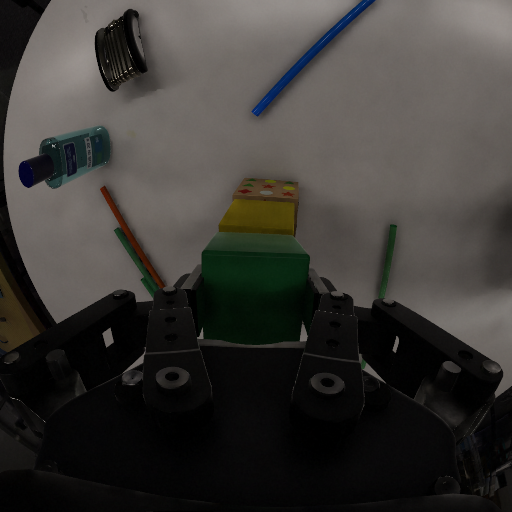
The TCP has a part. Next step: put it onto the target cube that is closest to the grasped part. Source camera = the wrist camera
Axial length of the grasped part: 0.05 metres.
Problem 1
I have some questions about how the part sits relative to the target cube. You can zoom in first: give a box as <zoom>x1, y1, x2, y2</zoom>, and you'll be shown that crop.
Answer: <zoom>140, 190, 330, 380</zoom>
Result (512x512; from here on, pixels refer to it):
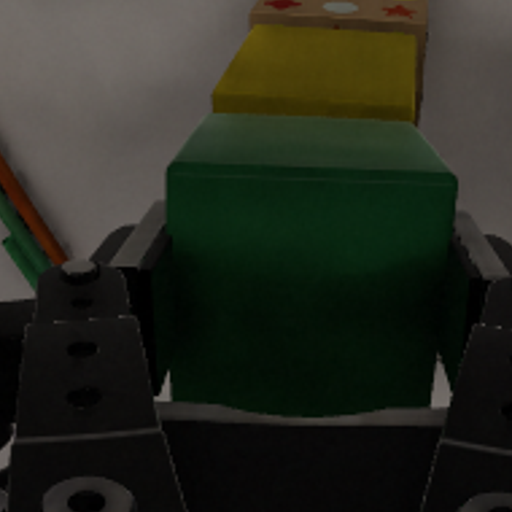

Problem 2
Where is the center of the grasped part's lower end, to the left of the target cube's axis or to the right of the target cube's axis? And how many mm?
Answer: 1 mm right
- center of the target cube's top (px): (308, 186)
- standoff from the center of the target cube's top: 13 mm

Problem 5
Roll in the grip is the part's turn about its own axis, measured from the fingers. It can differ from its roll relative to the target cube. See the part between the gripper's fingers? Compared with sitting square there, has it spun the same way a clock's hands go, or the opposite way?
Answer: It has spun the same way as a clock's hands, by 2°.

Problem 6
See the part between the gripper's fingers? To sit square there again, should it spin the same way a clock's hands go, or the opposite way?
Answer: It should spin the opposite way to a clock's hands, by 2°.

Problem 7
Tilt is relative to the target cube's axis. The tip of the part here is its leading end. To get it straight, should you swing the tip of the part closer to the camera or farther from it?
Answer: closer

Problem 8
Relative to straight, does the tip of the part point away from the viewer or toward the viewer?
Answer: away

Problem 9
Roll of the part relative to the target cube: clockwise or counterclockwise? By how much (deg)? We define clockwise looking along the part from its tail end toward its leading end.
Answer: 1 degree clockwise

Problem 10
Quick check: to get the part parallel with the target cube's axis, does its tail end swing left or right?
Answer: left

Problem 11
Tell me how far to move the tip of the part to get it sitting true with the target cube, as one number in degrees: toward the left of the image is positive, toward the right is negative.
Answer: -5°
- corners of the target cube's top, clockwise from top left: (208, 90), (415, 106), (397, 272), (219, 254)
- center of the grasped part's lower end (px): (304, 216)
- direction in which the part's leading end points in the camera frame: [-0.02, -0.26, 0.97]
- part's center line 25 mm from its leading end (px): (305, 254)
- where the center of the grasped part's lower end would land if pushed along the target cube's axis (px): (311, 187)
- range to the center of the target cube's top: 18.2 cm
